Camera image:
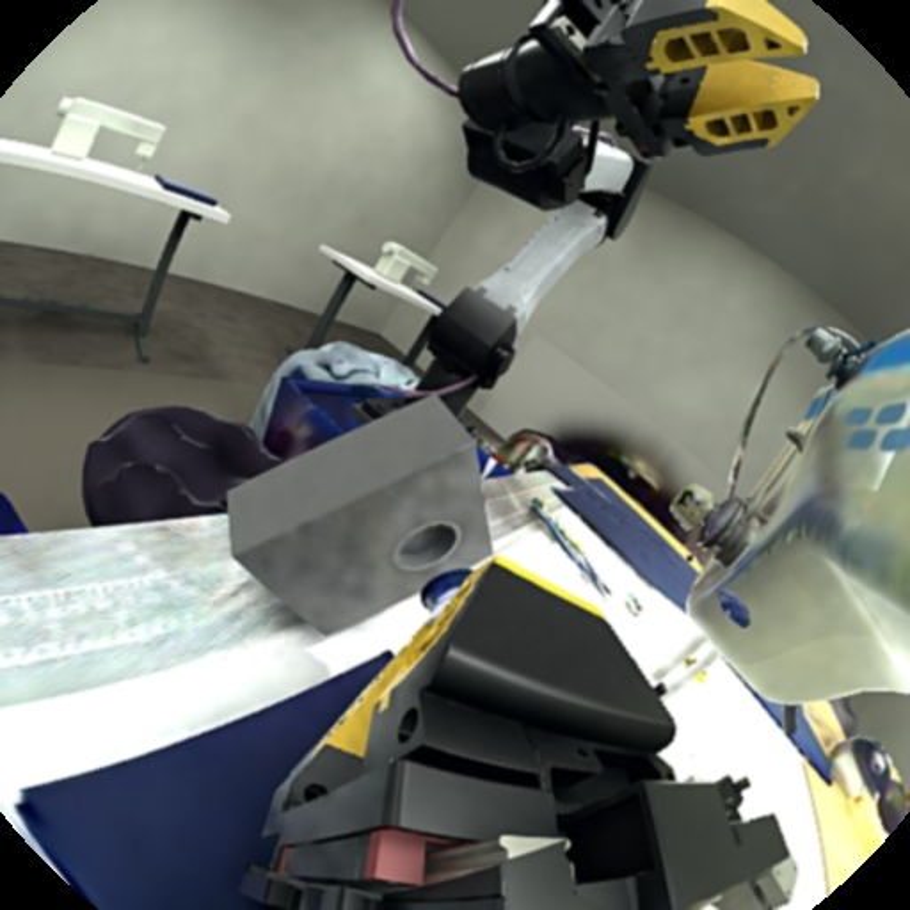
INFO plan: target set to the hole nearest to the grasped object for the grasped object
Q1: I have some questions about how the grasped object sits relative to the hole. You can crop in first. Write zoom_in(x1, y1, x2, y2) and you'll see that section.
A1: zoom_in(380, 470, 560, 650)
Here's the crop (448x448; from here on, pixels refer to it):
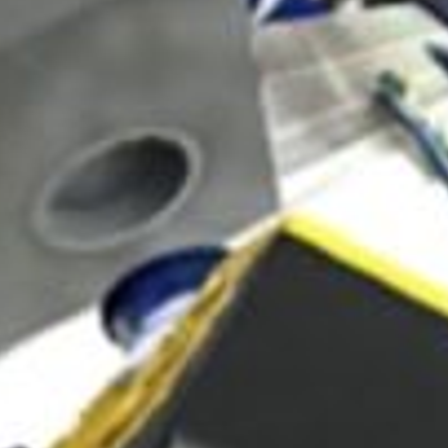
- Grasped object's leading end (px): x=179, y=298
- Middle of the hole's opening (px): x=119, y=192
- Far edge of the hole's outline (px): x=138, y=227
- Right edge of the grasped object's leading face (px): x=255, y=265
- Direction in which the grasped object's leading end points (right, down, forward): [-0.31, -0.56, 0.77]
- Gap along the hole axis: 23.5 mm
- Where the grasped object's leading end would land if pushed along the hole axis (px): x=108, y=173
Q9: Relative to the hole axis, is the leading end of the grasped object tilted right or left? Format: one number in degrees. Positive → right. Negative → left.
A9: 7
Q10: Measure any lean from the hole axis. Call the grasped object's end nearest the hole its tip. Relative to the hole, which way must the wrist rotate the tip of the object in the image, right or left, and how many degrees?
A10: Left, 7 degrees
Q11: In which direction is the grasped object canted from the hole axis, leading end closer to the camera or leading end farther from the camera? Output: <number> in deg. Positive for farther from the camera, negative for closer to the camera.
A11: 7
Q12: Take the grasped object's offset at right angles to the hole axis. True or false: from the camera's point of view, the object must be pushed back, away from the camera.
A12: True
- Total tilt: 10 degrees
